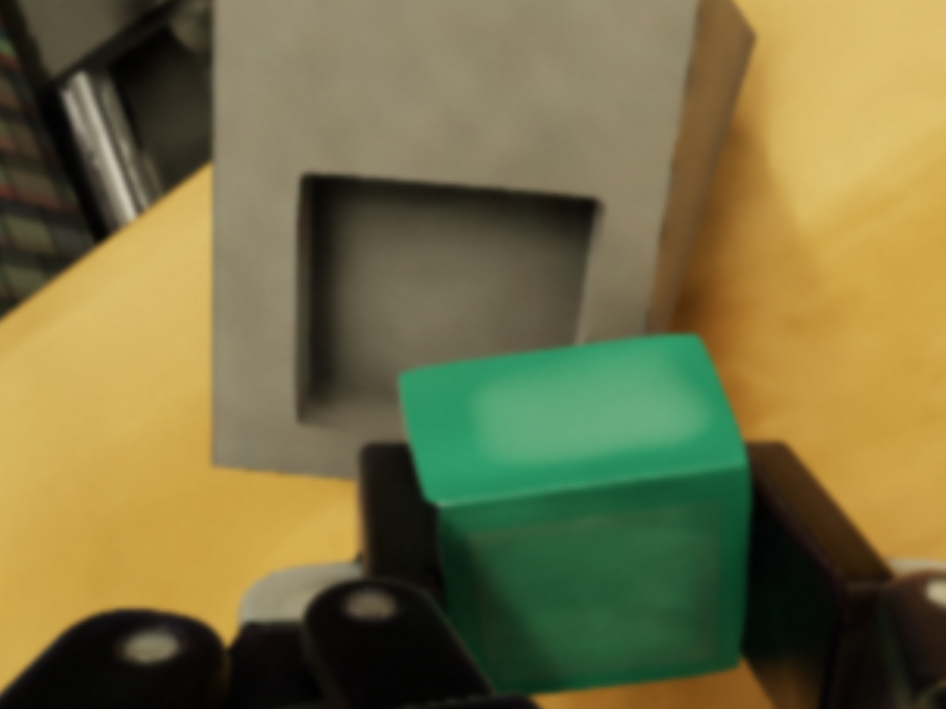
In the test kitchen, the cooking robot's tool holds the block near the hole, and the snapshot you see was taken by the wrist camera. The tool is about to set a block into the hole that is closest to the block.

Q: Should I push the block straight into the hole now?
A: Not yet. Swing the block's tail end 8° to the left and 13° toward the viewer, pivoting on its leading end. Turn it 10° clockwise, as seen from its tail end. Shift the block 15.4 mm to the left and 8.3 mm toward the viewer. Then guide it straight in.
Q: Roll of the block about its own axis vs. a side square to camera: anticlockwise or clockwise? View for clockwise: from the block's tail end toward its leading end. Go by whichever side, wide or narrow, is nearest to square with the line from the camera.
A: clockwise
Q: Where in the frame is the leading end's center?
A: [554, 454]
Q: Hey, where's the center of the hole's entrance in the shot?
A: [440, 316]
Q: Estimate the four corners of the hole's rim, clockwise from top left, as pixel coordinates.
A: [299, 168], [606, 198], [569, 452], [290, 424]
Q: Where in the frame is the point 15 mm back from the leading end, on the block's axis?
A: [571, 541]
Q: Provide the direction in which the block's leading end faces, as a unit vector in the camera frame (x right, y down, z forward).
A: [-0.07, -0.66, 0.75]
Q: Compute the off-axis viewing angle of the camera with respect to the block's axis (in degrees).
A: 42°
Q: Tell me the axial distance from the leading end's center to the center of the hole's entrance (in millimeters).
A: 21.2 mm
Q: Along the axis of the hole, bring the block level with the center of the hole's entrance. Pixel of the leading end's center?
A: [552, 380]
